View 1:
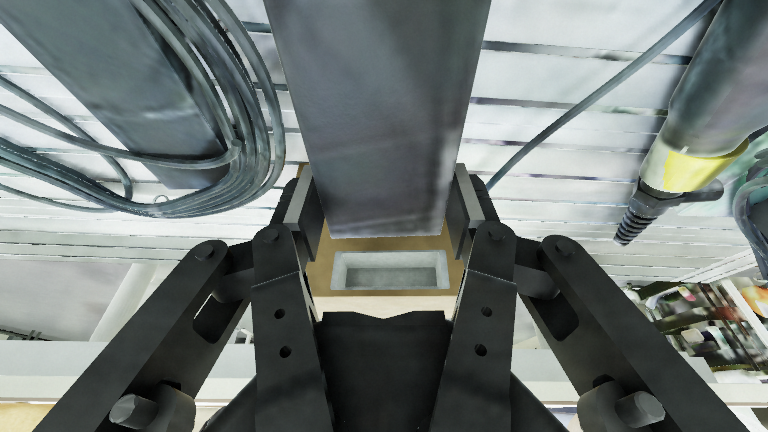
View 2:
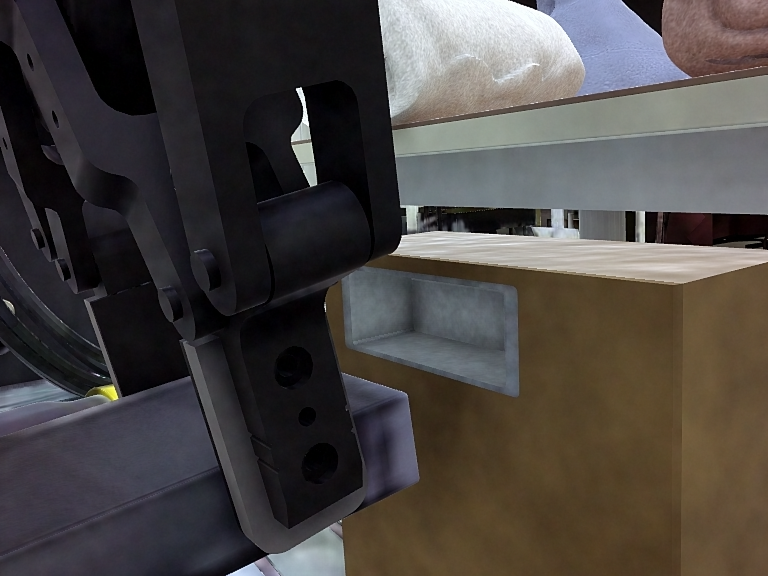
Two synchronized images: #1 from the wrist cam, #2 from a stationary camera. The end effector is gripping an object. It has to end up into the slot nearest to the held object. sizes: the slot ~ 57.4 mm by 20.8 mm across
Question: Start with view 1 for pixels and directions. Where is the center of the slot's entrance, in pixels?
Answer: x=389, y=269
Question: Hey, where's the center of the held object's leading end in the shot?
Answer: x=385, y=222
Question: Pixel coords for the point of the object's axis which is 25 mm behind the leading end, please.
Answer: x=382, y=187
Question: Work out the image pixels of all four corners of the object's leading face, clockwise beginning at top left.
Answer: x=335, y=211, x=436, y=207, x=441, y=235, x=330, y=239
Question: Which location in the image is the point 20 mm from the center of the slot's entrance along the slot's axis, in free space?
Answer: x=388, y=252
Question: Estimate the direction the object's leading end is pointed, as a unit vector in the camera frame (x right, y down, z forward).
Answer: [0.06, 0.65, 0.76]
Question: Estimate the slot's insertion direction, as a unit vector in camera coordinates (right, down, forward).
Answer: [0.05, 0.57, 0.82]
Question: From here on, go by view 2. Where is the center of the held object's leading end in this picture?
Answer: x=337, y=407
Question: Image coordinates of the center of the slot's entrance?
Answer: x=417, y=321
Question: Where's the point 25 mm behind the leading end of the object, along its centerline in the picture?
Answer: x=235, y=449
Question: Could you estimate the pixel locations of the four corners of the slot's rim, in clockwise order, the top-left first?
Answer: x=347, y=269, x=503, y=291, x=507, y=388, x=352, y=344
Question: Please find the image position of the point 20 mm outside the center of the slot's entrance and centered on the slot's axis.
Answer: x=348, y=337
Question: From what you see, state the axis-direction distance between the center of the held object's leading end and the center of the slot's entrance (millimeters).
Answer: 25 mm
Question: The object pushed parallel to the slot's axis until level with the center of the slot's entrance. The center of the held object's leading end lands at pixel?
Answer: x=424, y=382
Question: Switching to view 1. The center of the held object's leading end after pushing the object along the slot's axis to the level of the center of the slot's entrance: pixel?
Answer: x=387, y=246
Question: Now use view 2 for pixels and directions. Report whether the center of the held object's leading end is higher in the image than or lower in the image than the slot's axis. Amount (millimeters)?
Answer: lower, 14 mm
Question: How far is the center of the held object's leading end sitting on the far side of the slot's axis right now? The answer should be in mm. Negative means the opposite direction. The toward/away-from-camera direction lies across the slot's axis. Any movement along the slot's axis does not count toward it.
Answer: 4
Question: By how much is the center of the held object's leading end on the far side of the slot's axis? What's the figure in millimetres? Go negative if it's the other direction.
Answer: 4
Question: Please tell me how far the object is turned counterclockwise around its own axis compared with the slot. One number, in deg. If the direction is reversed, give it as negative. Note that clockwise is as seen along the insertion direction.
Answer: 1
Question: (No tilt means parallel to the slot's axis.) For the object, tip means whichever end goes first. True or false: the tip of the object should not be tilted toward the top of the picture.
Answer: True
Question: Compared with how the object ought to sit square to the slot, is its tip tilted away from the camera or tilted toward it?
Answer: Toward it
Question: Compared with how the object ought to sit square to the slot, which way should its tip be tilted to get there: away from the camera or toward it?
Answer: Away from the camera
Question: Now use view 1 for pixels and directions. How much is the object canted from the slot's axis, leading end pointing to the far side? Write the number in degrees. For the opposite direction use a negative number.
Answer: -6
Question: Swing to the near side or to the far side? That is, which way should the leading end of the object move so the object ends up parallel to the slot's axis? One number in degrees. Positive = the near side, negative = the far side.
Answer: -6
